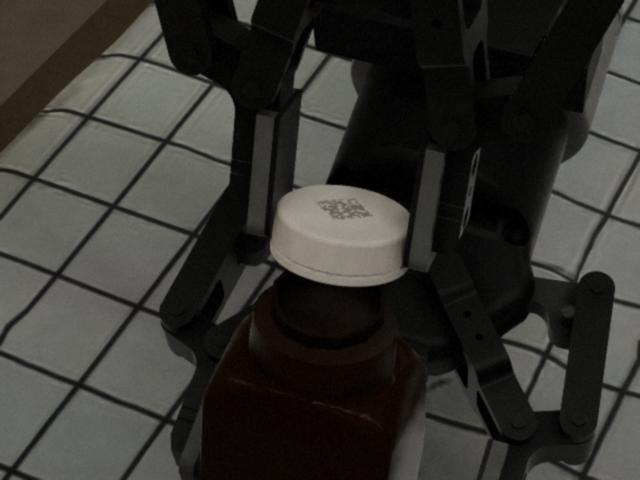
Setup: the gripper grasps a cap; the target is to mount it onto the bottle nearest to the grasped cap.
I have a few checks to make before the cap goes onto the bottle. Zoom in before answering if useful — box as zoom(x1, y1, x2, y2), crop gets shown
zoom(190, 180, 430, 420)
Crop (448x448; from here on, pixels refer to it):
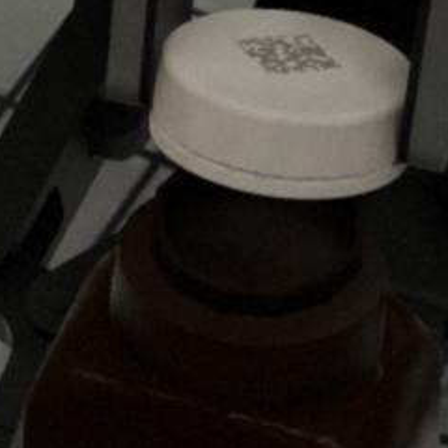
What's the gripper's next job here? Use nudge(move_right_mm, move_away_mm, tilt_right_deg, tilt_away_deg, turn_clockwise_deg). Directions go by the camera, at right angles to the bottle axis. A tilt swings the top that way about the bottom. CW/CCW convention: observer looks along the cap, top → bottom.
nudge(-2.2, 1.9, -4, -17, 0)
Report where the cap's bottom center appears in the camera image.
[279, 138]
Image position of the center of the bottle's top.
[259, 217]
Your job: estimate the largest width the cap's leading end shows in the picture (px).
262 px
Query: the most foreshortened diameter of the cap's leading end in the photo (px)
114 px
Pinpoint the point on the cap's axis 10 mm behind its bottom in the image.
[287, 78]
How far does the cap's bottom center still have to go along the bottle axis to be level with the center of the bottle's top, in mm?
18 mm
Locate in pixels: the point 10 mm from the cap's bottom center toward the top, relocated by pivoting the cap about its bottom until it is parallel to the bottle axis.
[282, 88]
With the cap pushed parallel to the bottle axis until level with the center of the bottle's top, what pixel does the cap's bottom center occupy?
[273, 227]
